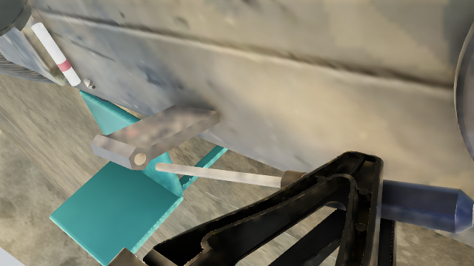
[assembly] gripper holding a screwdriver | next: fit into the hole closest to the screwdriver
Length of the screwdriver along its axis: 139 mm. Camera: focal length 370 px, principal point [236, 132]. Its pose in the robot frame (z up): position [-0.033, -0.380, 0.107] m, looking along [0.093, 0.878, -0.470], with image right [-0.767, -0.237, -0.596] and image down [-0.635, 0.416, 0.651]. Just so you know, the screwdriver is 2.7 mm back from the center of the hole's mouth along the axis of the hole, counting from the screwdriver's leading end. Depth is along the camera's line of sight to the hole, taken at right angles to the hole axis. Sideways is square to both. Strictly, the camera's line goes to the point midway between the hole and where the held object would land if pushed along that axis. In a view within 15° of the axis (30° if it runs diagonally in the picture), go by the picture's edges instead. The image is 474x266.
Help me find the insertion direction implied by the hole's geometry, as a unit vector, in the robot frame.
[0.70, 0.71, 0.00]
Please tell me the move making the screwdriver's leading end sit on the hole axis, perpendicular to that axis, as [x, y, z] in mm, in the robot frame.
[6.5, -6.3, 4.3]
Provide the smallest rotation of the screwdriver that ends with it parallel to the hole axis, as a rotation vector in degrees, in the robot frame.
[-7, 7, 1]
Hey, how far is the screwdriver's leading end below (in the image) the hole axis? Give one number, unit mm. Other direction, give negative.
0.4
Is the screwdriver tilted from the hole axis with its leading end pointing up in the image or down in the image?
Down
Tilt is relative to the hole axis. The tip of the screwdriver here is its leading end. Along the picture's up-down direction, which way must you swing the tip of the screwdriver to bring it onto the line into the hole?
Upward
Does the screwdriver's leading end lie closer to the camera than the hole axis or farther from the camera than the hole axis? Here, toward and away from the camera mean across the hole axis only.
Farther
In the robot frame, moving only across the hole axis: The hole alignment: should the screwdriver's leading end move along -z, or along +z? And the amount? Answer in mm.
+z, 4.3 mm
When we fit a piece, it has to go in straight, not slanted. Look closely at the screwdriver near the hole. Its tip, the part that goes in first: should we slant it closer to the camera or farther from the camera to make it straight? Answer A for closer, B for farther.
B
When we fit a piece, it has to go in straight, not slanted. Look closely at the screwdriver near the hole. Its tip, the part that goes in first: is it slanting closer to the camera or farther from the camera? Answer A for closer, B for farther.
A
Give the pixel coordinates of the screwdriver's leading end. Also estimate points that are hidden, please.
[158, 166]
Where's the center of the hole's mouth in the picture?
[140, 158]
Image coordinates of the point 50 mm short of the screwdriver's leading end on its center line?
[235, 178]
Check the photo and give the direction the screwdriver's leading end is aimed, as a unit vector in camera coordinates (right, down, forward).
[-0.81, -0.05, 0.59]
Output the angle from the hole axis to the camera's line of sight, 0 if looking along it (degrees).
33.3 degrees
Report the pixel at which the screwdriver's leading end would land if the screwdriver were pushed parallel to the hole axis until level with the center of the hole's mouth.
[155, 165]
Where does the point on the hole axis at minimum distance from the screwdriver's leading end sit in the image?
[143, 160]
